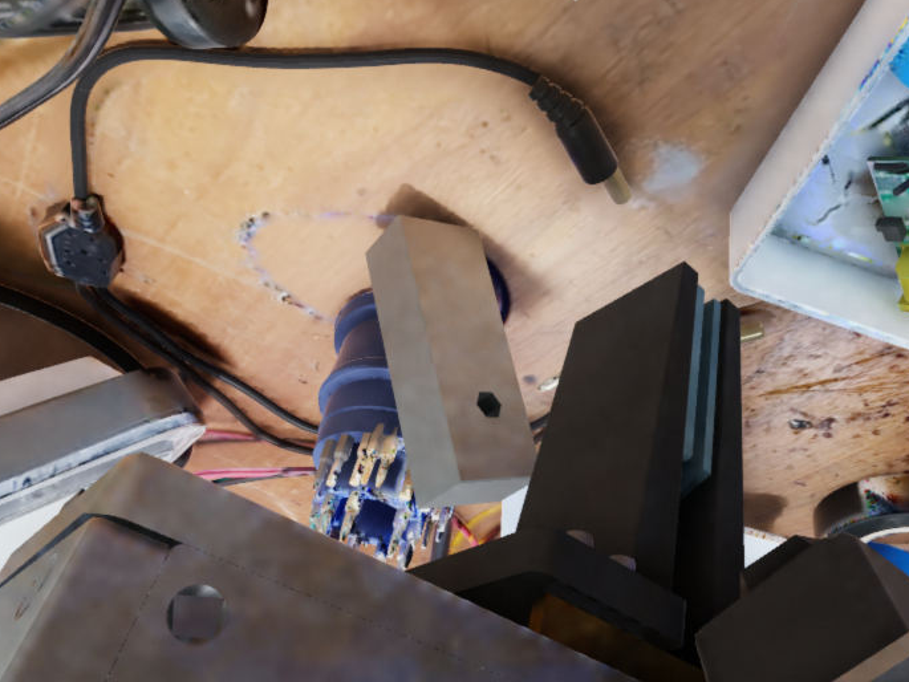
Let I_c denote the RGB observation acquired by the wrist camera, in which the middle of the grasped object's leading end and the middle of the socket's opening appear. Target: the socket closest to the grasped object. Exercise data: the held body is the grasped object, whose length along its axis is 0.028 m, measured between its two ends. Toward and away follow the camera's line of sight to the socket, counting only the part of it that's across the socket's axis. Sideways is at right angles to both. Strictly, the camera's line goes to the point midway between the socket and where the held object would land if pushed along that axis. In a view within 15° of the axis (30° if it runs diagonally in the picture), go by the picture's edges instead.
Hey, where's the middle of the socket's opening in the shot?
(489, 404)
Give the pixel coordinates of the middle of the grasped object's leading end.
(538, 389)
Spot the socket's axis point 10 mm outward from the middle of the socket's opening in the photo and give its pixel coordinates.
(511, 388)
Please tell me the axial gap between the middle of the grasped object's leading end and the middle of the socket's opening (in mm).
21.4
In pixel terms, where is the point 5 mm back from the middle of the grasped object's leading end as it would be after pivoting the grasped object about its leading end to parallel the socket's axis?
(551, 380)
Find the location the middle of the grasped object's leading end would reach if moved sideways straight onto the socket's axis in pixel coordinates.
(539, 368)
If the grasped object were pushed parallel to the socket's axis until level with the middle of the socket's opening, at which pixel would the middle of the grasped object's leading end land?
(487, 425)
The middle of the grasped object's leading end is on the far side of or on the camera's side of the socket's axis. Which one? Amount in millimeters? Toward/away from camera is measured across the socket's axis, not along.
4.4 mm to the camera's side
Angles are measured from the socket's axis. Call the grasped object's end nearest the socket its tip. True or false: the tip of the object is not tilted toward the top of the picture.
False
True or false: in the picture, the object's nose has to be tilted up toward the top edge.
False
